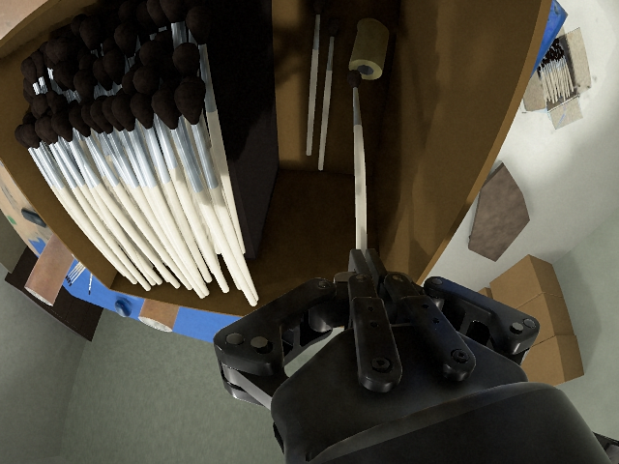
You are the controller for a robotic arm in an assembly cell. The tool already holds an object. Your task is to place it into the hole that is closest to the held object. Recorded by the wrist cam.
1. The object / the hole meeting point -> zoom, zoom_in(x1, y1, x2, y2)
zoom_in(300, 20, 400, 120)
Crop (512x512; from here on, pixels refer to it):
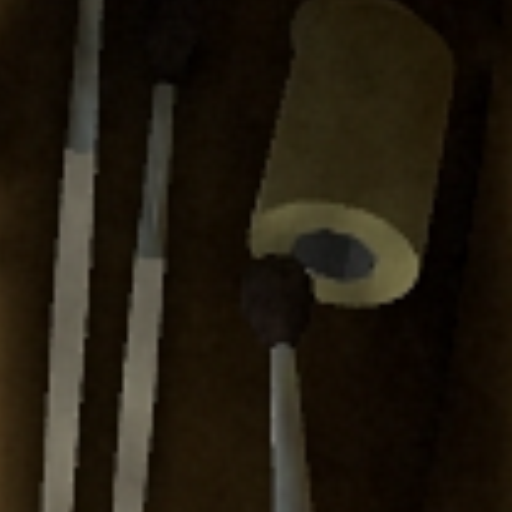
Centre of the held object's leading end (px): [274, 265]
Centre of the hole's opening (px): [334, 256]
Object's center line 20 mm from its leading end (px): [281, 352]
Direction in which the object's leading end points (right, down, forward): [0.03, -0.98, 0.19]
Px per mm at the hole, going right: 6.1
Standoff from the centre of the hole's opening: 3.7 mm
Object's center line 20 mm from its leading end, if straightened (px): [252, 360]
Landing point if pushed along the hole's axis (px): [278, 249]
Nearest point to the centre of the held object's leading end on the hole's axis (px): [330, 272]

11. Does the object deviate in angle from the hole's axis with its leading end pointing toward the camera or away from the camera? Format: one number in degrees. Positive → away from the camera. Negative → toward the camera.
10

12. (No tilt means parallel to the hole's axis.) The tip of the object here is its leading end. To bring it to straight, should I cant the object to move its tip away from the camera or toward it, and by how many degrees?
Tip toward the camera, 10°

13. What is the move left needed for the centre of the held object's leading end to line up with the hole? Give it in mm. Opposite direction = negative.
-9.1

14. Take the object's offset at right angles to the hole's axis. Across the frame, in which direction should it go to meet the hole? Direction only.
right

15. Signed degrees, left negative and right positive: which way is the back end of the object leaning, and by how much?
+12°

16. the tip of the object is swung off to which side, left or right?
left

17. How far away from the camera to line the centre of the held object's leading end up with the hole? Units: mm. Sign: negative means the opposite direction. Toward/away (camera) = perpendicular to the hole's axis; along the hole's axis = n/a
-1.8
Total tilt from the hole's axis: 16°
